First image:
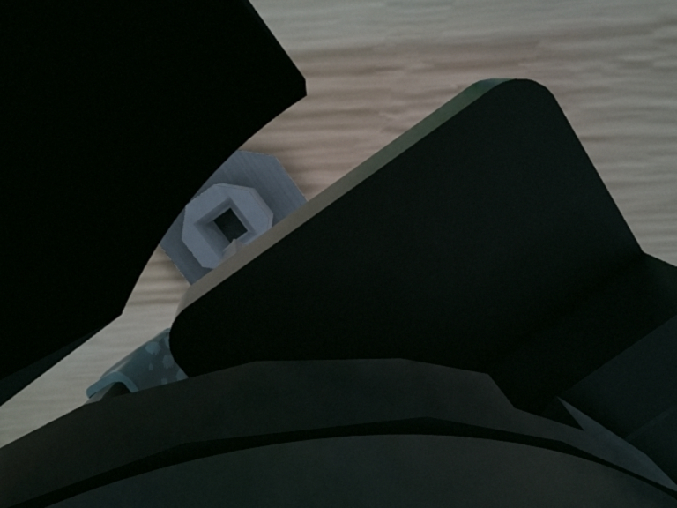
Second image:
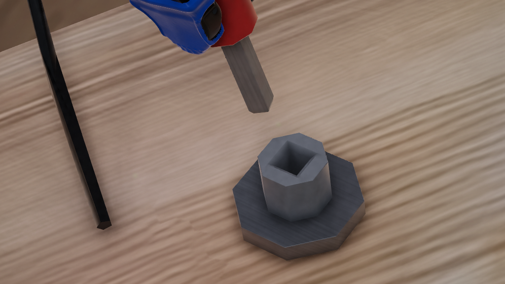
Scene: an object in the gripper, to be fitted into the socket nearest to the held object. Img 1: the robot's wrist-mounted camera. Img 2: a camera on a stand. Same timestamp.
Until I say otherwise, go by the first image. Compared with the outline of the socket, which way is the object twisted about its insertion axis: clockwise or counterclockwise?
It's twisted counterclockwise.

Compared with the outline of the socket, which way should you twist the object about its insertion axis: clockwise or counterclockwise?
Twist it clockwise.

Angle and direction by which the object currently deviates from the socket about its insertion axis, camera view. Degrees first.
22° counterclockwise

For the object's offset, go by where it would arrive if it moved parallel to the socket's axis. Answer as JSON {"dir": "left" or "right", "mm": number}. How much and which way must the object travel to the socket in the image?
{"dir": "left", "mm": 6.7}

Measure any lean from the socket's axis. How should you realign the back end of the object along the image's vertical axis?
Tilt it up

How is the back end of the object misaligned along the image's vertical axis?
Tilted down

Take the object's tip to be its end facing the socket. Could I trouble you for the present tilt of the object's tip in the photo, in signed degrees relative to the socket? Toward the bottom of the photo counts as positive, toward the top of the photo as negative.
-13°

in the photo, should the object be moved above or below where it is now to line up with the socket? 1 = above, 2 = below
1

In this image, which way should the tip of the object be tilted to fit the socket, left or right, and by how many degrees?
Right, 9 degrees

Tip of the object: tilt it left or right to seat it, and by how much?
Right by 9°

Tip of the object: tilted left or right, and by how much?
Left by 9°
